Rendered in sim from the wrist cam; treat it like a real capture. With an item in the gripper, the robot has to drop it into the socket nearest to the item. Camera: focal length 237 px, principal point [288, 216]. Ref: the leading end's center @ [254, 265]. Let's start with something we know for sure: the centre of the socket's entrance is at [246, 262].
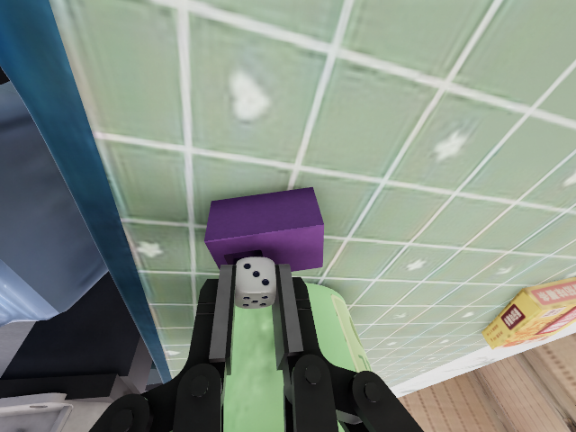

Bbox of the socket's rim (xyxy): [223, 249, 266, 275]
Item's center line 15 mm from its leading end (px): [255, 296]
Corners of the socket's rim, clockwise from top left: [223, 254], [261, 249], [266, 270], [232, 275]
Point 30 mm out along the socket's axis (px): [245, 323]
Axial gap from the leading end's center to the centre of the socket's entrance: 4.8 mm
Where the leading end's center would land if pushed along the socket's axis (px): [254, 257]

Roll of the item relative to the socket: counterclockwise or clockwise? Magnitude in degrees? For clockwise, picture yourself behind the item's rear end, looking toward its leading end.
Clockwise, 14°

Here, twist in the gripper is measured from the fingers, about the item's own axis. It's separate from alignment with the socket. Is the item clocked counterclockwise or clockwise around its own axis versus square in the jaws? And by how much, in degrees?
0°

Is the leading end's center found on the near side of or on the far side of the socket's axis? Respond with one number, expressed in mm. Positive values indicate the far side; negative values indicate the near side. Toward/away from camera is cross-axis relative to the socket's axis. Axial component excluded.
-4.4

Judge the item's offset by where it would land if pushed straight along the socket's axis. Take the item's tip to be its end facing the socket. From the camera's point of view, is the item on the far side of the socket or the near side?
The near side

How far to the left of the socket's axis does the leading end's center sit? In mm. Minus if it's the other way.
-4.1

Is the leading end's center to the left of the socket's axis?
No

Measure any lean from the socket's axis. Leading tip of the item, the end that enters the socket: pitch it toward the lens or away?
Away

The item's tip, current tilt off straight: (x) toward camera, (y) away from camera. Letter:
x
